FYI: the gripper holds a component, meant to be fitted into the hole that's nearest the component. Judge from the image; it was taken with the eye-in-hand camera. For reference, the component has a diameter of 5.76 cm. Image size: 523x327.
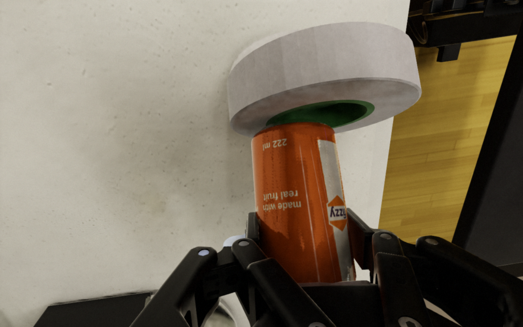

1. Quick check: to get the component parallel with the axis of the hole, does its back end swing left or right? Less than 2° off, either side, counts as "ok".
ok

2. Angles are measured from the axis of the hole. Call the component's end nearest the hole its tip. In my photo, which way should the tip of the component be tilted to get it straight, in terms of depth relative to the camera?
Toward the camera

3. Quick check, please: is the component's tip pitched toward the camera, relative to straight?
No

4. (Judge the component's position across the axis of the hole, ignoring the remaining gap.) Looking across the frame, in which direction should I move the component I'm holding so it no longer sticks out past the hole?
To the right.

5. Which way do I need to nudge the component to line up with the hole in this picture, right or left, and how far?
Right, 18.6 mm

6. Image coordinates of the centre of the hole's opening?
[317, 119]

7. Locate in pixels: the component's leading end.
[291, 131]

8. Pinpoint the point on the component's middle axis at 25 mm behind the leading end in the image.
[295, 166]

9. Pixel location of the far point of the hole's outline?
[316, 130]

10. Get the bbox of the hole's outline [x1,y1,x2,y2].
[272, 102, 367, 131]

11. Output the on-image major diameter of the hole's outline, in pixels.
96 px

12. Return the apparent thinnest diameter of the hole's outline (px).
25 px

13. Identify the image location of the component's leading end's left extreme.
[258, 136]

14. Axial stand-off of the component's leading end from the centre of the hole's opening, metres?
0.0055 m

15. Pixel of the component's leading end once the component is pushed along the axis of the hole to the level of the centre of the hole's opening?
[290, 123]

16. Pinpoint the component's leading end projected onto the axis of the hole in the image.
[318, 127]
